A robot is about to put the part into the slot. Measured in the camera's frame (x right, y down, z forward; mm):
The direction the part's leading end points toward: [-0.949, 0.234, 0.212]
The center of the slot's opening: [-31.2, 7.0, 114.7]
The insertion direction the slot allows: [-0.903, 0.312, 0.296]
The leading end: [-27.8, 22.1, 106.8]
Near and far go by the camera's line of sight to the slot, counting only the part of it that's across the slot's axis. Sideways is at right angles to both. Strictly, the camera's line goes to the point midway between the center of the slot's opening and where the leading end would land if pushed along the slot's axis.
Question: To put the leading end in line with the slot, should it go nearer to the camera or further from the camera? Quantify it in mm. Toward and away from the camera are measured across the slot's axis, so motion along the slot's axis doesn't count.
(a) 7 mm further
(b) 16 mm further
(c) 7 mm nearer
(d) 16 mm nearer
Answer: a
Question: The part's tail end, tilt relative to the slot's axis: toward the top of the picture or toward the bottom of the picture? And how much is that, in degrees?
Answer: 5 degrees down
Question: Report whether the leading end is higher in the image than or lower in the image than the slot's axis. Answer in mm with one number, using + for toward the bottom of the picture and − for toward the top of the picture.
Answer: 16
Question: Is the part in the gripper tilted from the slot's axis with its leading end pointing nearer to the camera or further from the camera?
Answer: Nearer
